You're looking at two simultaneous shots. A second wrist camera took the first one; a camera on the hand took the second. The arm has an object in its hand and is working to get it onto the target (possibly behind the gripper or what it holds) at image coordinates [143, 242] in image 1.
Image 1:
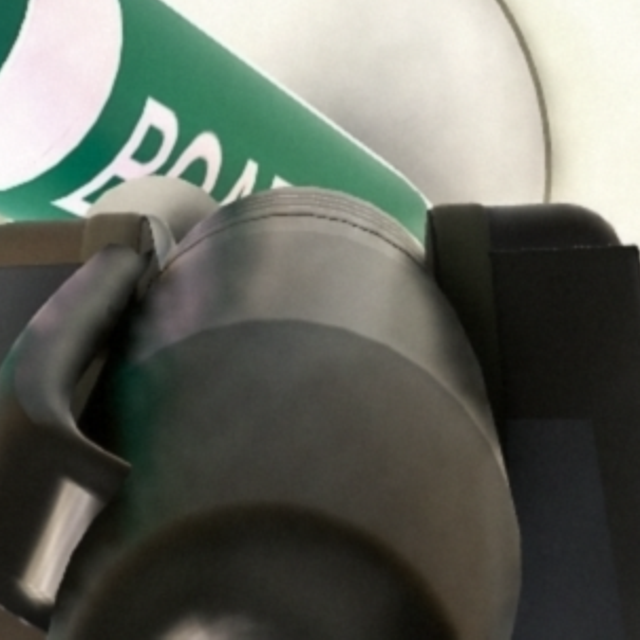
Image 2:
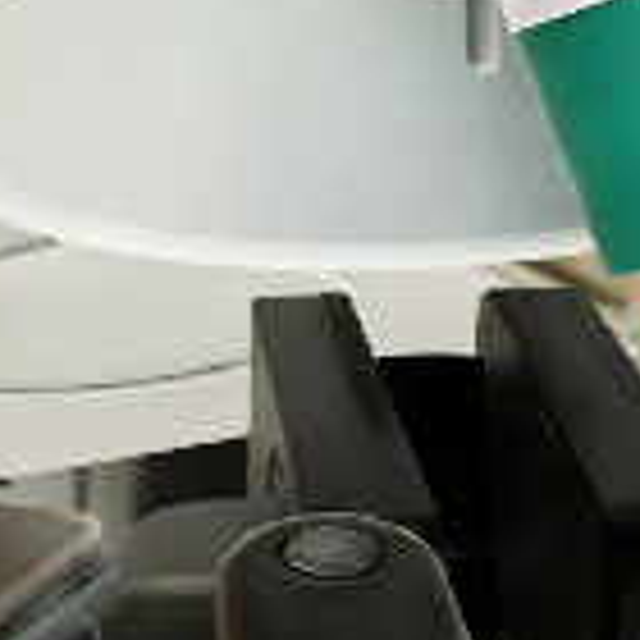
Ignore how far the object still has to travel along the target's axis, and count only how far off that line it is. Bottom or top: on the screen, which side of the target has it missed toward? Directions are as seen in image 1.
bottom

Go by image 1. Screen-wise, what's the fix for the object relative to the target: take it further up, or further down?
Take it further up on the screen.

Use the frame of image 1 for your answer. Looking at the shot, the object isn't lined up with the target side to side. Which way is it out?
Right

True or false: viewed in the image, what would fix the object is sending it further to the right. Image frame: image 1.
False

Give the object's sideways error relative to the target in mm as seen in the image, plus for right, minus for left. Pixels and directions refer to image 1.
+9 mm

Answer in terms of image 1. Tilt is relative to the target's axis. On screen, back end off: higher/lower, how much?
Higher, 2°

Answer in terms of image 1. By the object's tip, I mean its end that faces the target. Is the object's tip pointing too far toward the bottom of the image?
Yes

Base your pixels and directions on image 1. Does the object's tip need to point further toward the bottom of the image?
No
